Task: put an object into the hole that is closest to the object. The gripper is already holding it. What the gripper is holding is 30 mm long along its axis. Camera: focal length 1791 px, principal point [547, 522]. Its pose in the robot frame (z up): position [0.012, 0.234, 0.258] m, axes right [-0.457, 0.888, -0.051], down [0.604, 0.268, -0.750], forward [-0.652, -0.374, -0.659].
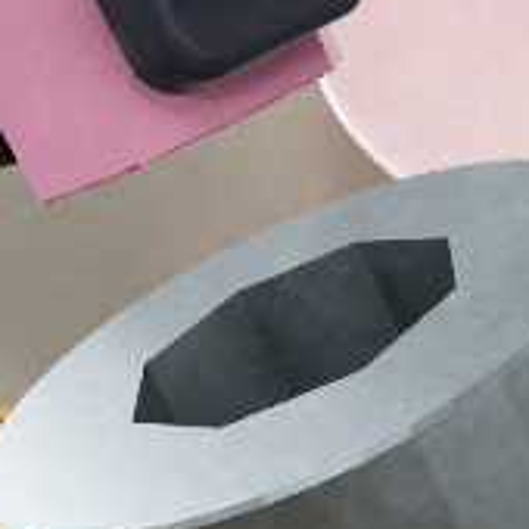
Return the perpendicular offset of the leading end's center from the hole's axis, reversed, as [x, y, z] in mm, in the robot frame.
[2.4, 2.0, 0.8]
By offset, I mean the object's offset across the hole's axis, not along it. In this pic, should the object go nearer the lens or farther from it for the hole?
Nearer
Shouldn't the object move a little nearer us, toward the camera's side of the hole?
Yes
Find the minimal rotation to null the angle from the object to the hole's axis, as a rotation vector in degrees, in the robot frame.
[-7, 7, 3]
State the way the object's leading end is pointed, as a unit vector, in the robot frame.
[0.12, 0.46, -0.88]
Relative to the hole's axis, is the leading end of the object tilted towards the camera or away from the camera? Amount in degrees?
towards, 10°
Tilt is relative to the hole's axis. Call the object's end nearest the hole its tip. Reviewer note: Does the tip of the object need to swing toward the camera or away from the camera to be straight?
The tip needs to swing 10° away from the camera.
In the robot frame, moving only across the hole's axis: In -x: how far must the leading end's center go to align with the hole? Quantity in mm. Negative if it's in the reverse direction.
-2.4
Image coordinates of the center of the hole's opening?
[293, 327]
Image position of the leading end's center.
[196, 129]
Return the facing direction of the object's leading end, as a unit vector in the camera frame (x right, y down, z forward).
[0.40, 0.86, 0.32]
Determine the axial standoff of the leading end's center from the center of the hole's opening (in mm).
19.3 mm
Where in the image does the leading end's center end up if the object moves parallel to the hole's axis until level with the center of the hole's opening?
[291, 315]
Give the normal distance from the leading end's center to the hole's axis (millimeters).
3.2 mm
